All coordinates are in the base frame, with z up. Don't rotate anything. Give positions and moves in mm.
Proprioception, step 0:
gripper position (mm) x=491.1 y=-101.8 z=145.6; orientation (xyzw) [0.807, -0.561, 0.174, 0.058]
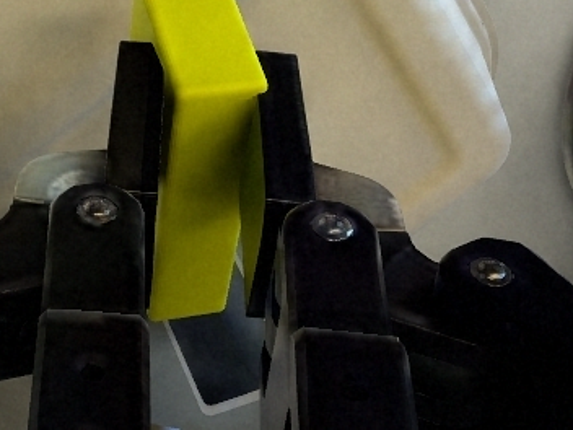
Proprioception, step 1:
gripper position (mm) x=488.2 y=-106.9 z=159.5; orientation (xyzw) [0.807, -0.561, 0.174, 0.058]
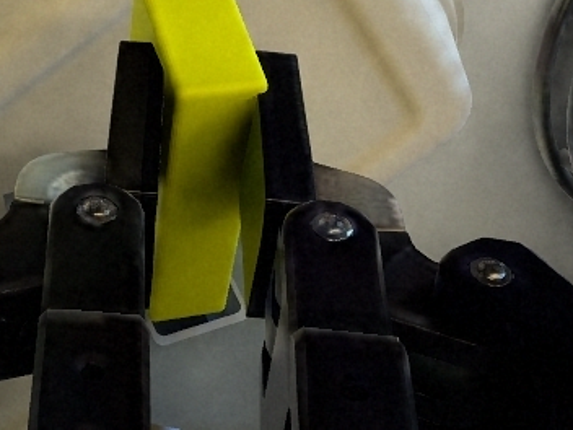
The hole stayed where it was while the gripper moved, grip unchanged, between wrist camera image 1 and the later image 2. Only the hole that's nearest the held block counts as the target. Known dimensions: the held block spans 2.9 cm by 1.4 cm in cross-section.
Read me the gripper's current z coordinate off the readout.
159.5

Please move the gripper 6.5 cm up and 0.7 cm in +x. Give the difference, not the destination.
x=7.0 y=0.0 z=65.0
